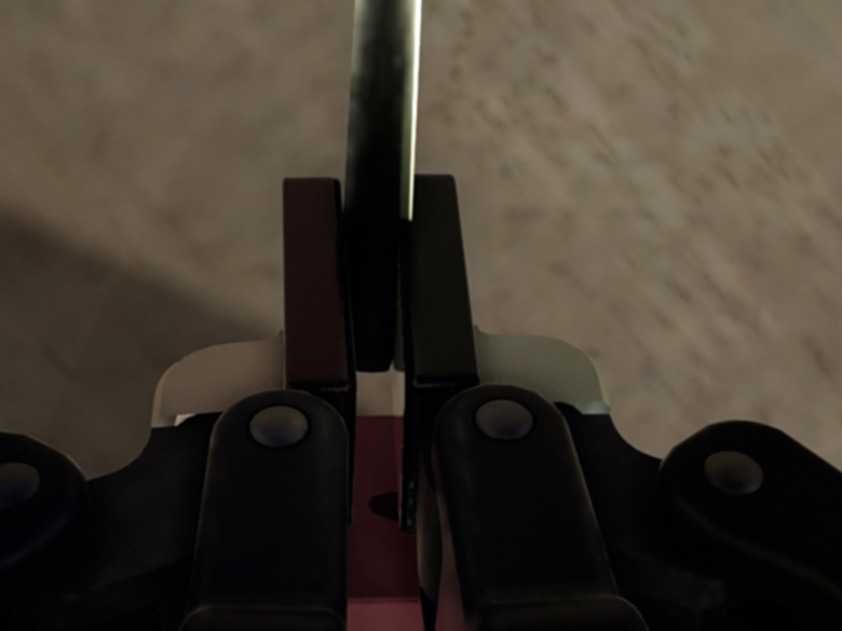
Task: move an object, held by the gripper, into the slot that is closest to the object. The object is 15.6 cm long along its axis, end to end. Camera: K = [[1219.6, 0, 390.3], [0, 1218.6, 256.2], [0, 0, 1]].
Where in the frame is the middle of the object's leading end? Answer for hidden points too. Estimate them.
(370, 370)
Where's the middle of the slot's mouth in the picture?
(416, 507)
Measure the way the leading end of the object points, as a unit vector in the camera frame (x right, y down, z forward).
[-0.05, 0.82, 0.57]
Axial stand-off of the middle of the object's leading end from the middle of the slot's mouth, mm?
18.1 mm
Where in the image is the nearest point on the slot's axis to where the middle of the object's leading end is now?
(425, 384)
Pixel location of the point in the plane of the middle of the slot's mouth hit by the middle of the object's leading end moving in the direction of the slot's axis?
(364, 492)
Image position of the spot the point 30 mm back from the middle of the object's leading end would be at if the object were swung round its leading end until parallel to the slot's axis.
(381, 129)
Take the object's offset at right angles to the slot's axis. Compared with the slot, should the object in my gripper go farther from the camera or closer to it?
It should go closer to the camera.
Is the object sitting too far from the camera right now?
Yes
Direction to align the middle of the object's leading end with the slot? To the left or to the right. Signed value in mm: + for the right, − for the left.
6.4
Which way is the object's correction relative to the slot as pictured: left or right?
Right
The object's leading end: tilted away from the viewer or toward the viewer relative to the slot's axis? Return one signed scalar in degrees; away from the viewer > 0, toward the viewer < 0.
6
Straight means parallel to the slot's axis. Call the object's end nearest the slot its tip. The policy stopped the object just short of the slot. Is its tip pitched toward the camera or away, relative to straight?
Its tip is pitched away from the camera.
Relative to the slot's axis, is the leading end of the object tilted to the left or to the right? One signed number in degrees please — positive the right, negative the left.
0
